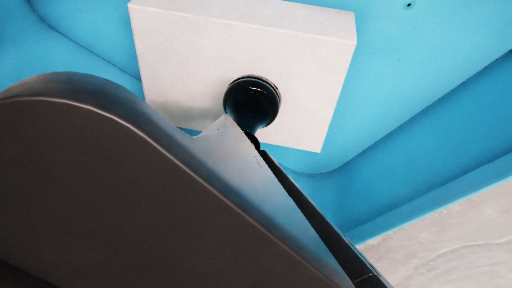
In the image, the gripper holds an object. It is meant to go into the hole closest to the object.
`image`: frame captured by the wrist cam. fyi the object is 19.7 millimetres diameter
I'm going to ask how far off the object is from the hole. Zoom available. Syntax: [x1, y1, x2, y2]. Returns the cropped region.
[170, 0, 350, 180]
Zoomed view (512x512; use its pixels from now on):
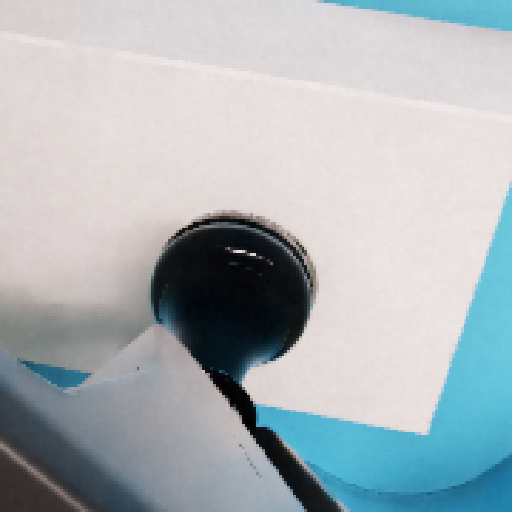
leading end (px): (236, 277)
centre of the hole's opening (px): (237, 280)
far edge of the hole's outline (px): (221, 338)
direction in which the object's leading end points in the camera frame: [0.16, -0.67, 0.72]
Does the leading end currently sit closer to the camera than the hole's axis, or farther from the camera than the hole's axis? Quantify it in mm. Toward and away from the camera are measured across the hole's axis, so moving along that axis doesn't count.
13.8 mm closer
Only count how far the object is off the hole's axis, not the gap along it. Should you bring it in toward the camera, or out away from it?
Out away from it
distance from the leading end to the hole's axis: 13.8 mm
